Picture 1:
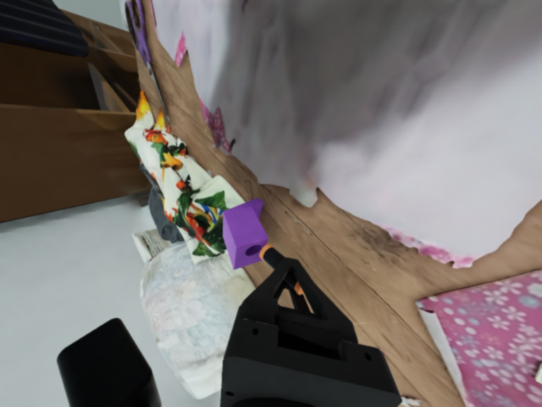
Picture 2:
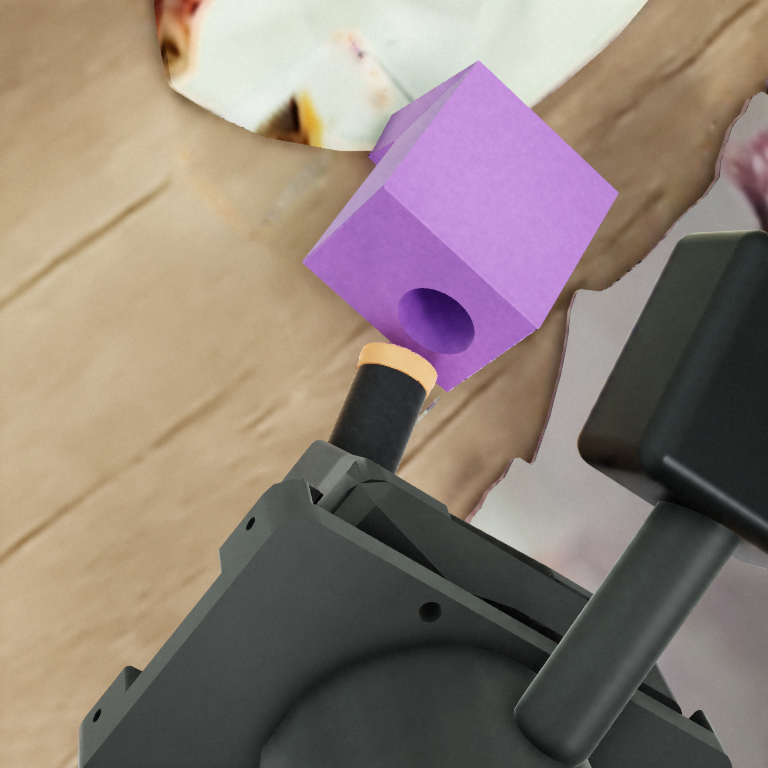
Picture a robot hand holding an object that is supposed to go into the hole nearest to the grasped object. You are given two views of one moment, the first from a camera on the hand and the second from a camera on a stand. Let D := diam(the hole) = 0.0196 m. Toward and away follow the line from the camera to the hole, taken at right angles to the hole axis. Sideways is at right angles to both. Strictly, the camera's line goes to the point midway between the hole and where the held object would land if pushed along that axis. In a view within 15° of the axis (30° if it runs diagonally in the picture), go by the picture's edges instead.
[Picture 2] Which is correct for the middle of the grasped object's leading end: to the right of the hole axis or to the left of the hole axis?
Left

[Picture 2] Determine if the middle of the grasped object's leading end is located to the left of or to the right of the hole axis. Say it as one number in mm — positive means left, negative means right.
1.7

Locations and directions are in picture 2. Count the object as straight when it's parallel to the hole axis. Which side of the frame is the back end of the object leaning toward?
Right

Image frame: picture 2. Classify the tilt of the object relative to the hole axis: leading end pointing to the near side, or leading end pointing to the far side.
Near side

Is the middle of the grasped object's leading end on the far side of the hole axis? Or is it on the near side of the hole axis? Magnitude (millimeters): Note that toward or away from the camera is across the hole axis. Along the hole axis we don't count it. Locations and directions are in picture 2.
12.4 mm to the far side
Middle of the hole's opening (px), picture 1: (253,250)
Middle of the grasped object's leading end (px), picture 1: (265,250)
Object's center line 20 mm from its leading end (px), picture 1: (277,261)
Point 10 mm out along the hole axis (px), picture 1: (256,257)
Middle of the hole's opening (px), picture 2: (435,321)
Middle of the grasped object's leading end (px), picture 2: (400,361)
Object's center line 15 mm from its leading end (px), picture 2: (377,416)
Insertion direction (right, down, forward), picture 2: [0.43, -0.64, 0.63]
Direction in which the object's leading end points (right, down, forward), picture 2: [0.35, -0.86, 0.37]
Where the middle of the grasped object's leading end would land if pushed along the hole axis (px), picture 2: (410,346)
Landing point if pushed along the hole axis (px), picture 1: (263,246)

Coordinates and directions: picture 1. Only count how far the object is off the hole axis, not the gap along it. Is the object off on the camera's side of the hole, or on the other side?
the other side

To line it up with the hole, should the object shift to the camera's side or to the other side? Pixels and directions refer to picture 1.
the camera's side

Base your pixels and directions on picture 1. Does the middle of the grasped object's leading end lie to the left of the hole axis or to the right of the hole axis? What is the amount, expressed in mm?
12.0 mm right

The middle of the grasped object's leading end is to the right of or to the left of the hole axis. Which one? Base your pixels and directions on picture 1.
Right
